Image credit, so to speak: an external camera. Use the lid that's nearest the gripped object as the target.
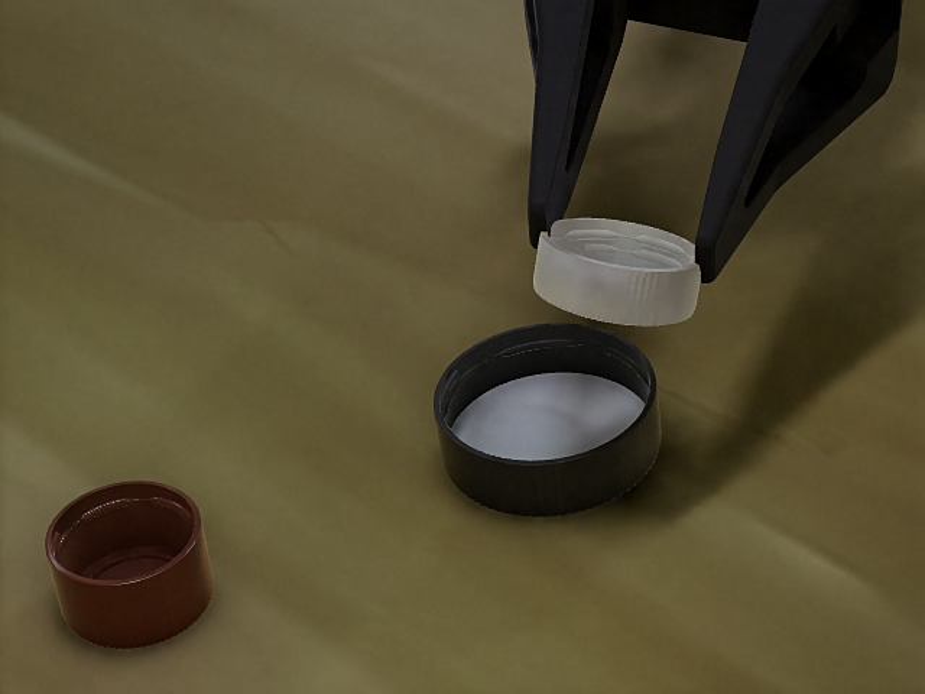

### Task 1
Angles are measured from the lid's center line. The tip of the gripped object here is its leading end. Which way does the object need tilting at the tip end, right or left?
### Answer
Right
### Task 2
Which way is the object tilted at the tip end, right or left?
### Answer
Left
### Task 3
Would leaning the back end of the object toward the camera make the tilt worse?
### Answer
No
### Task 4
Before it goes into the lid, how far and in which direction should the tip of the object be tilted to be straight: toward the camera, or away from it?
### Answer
19° away from the camera
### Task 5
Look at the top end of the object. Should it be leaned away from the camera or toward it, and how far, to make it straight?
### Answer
Toward the camera, 19 degrees
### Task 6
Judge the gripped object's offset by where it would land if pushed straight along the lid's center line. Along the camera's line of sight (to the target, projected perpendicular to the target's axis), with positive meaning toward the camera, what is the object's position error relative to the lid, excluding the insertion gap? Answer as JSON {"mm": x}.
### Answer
{"mm": 15.4}
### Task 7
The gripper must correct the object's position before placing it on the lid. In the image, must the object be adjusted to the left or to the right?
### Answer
To the left
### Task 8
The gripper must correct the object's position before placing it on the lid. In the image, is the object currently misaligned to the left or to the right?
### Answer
To the right
